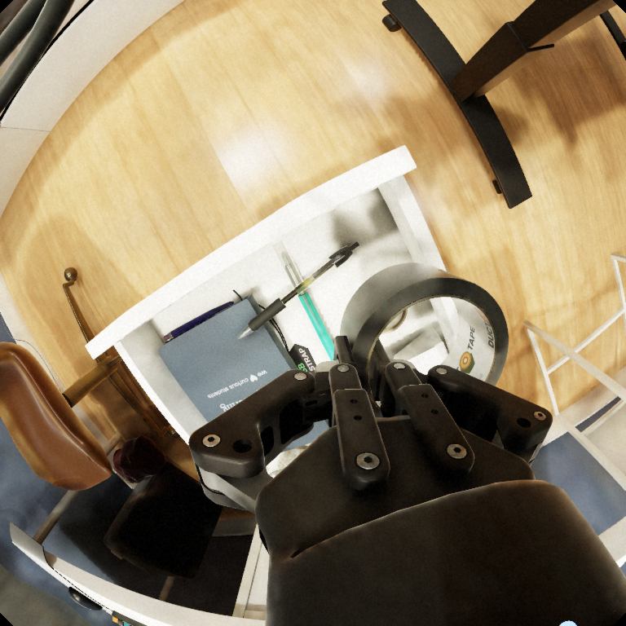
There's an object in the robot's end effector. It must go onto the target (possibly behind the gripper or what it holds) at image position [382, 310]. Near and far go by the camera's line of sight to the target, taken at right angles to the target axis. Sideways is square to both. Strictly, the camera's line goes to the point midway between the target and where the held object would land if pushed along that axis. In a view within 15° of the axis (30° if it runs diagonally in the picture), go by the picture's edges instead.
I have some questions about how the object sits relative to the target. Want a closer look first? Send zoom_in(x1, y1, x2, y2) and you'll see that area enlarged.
zoom_in(310, 240, 530, 460)
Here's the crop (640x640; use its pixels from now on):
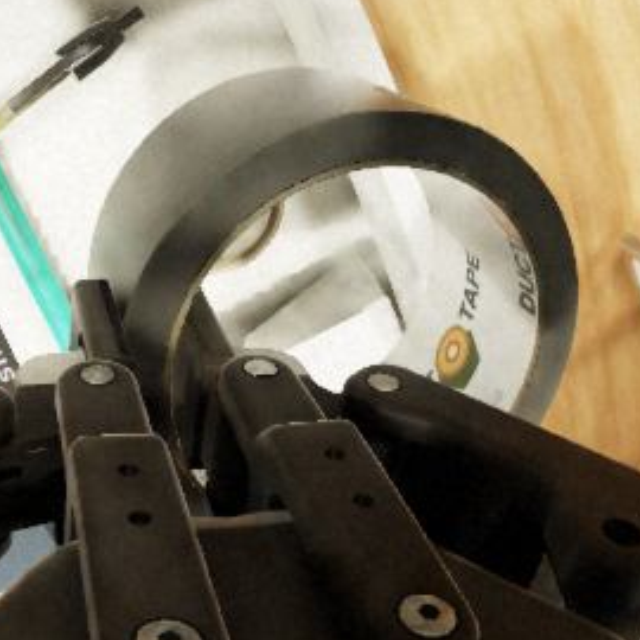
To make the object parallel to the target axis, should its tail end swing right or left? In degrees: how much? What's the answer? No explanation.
Left, 6 degrees
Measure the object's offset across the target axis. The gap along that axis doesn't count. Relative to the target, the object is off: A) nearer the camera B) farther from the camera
A
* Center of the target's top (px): (210, 205)
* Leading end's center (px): (289, 269)
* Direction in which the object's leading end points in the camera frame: [-0.02, -0.31, 0.95]
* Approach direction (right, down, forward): [0.09, -0.34, 0.94]
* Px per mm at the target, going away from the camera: 3.0
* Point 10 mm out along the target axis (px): (215, 216)
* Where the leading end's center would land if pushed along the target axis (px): (241, 178)
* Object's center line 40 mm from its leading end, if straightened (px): (330, 350)
